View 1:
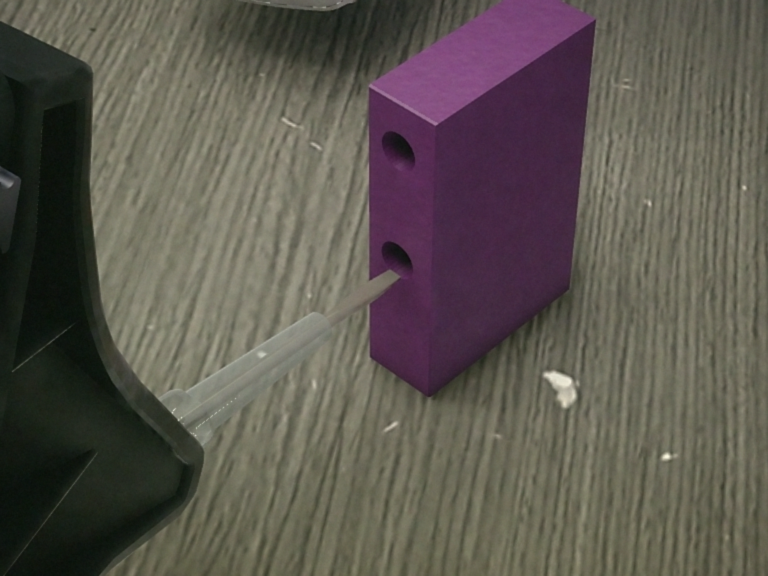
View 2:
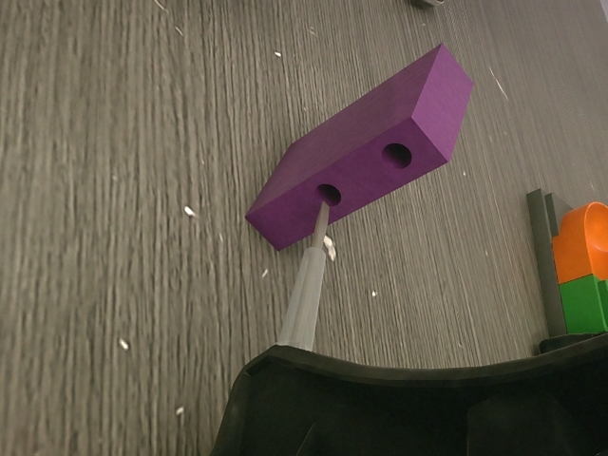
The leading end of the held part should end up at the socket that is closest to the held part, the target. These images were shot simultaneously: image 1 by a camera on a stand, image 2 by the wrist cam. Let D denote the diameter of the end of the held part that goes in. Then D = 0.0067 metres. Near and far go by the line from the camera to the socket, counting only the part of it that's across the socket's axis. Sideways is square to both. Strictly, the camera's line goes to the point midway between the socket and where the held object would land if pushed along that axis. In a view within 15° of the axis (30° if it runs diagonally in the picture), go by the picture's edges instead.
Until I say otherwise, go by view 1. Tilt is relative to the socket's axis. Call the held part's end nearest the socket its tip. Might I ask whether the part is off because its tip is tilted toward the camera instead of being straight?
No
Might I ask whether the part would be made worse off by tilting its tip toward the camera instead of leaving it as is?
No
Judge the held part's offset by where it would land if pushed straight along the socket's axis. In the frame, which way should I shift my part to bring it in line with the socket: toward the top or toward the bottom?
top
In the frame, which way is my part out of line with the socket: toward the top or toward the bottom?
bottom
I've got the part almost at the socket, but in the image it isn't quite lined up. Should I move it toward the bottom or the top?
top
